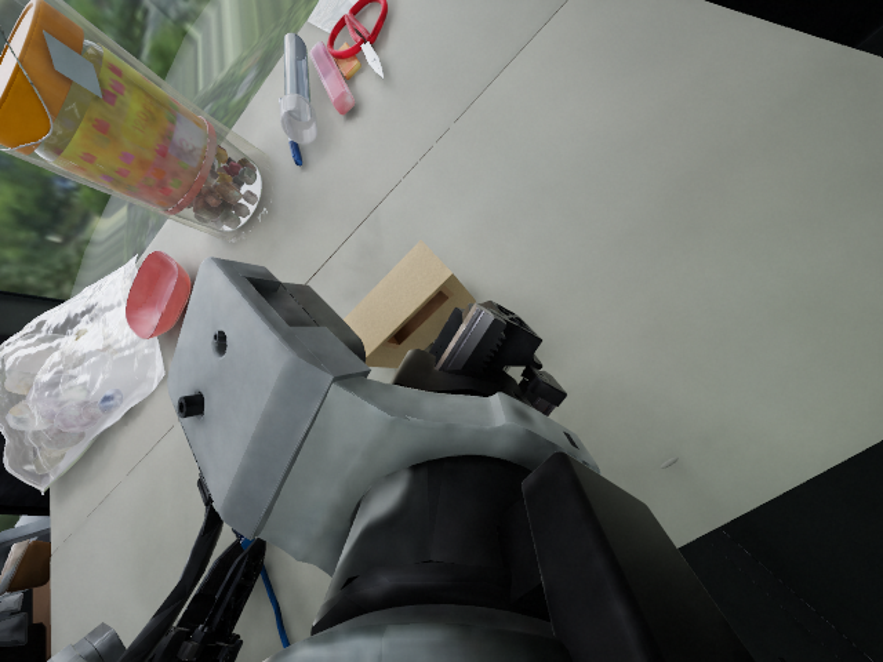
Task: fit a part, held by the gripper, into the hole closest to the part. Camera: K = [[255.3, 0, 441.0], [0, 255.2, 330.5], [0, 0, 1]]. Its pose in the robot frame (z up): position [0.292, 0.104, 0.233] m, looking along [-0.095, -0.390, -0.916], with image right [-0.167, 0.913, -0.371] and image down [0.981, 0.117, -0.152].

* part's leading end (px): [440, 344]
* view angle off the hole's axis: 64 degrees
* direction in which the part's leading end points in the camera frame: [-0.71, -0.56, 0.42]
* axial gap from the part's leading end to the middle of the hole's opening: 33 mm
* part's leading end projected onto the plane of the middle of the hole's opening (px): [412, 309]
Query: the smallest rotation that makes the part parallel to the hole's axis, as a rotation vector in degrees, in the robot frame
[-2, 1, -12]
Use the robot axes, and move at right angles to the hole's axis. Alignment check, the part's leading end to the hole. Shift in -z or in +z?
-z
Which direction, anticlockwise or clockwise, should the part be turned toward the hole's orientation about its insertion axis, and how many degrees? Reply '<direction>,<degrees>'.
clockwise,13
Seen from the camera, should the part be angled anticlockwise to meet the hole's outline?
No
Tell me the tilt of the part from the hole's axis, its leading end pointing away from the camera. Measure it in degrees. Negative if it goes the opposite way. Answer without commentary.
5
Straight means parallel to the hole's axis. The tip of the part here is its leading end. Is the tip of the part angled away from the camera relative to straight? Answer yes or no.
yes
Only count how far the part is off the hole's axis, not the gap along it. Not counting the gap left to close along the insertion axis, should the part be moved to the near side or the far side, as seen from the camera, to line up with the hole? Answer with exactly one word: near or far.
far
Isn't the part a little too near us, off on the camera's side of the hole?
Yes
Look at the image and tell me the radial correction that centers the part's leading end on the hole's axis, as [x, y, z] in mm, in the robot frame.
[4.0, -3.4, -17.2]
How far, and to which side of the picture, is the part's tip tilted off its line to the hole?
11° to the left
